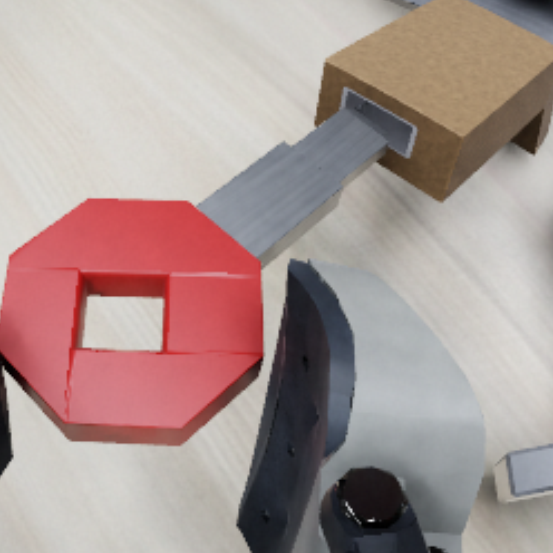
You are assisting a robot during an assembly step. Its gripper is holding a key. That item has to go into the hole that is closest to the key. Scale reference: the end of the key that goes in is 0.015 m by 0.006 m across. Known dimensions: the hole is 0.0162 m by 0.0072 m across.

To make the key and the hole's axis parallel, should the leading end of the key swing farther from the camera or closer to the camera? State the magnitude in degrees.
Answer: Farther, 7°
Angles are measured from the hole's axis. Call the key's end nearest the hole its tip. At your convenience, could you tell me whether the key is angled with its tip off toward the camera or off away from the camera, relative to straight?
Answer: Toward
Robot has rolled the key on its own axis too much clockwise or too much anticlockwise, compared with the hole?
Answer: clockwise
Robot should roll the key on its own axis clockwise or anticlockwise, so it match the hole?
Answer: anticlockwise
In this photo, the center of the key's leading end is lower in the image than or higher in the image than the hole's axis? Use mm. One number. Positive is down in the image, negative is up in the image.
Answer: 0
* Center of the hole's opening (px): x=376, y=122
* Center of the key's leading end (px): x=372, y=124
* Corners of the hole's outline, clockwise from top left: x=347, y=90, x=413, y=127, x=405, y=155, x=342, y=118
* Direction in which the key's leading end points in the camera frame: [0.75, -0.59, 0.29]
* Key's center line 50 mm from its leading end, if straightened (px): x=200, y=243
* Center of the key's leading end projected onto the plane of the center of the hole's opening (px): x=377, y=120
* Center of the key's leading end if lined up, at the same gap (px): x=371, y=126
